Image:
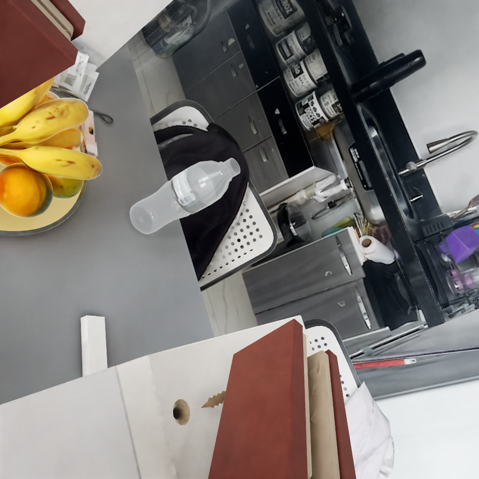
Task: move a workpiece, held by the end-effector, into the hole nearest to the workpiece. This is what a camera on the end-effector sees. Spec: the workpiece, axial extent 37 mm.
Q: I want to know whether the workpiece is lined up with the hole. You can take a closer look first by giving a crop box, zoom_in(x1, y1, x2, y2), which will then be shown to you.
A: zoom_in(140, 350, 240, 450)
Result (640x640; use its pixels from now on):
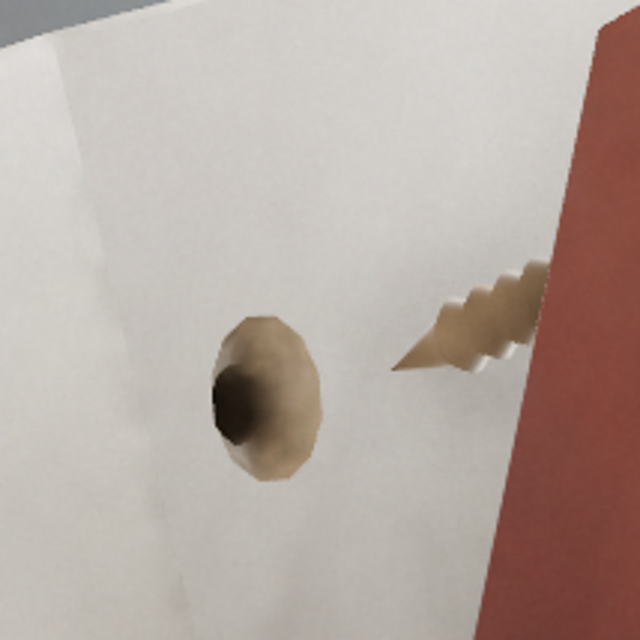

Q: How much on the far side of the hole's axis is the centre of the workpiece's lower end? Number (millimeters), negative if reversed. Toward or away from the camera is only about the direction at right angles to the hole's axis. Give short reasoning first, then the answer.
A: Leading end at (390, 370), hole at (267, 397)
Gap along the axis ≈ 5.8 mm
Pushed straight in, it lands at (304, 390)
Its miss has a component of 37.2 px further from the camera
Scale that way ≈ 14.15 px/mm
Offset = 37.2 / 14.15 = 2.6 mm
Final answer: 2.6

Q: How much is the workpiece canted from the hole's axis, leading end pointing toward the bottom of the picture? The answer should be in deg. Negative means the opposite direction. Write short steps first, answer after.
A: Leading end at (390, 370)
10 mm back along its center line: (543, 296)
If it were straight, that would be at (550, 333)
The difference has a component of 38.2 px toward the top of the picture
At about 22.66 px/mm, that's 38.2 / 22.66 = 1.7 mm
Its tail end leans asin(1.7 / 10) = 10° that way, so its leading end points toward the bottom of the picture
Final answer: 10
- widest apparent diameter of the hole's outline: 142 px
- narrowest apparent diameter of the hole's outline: 92 px
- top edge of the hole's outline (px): (256, 326)
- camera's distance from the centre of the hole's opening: 14.4 cm
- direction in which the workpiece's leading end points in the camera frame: [-0.76, 0.51, 0.40]
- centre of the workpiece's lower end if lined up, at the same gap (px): (354, 377)
